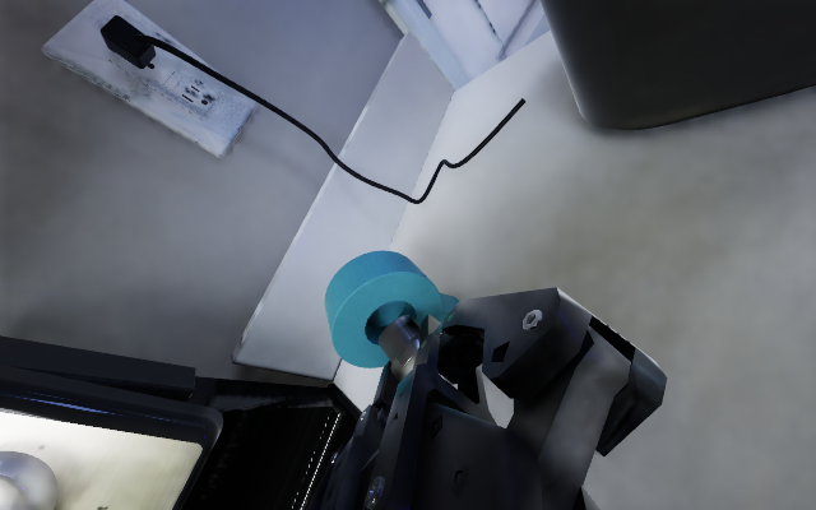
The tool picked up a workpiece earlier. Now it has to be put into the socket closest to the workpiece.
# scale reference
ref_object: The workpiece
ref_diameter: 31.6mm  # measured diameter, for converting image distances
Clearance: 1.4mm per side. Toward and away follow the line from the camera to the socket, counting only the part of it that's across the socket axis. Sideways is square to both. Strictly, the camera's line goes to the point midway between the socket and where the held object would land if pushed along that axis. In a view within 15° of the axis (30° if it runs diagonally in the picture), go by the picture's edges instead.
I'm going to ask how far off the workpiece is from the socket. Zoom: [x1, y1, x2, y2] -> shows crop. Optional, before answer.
[320, 270, 450, 400]
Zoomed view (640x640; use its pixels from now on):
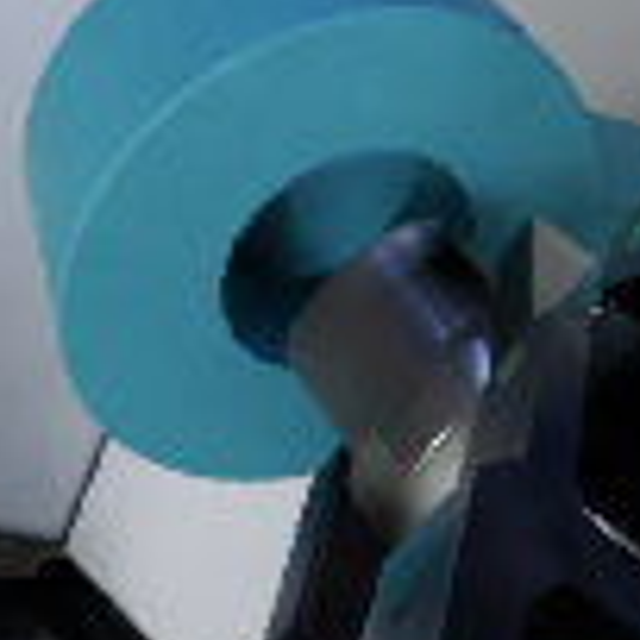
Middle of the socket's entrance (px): [353, 263]
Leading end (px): [366, 291]
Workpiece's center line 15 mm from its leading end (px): [442, 383]
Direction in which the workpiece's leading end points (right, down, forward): [-0.63, -0.58, 0.51]
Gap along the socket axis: 5 mm
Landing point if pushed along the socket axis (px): [352, 264]
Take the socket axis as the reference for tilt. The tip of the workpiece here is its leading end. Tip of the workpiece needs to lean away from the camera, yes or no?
Yes
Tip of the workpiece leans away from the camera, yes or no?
No
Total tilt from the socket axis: 24.3 deg
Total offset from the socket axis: 0 mm
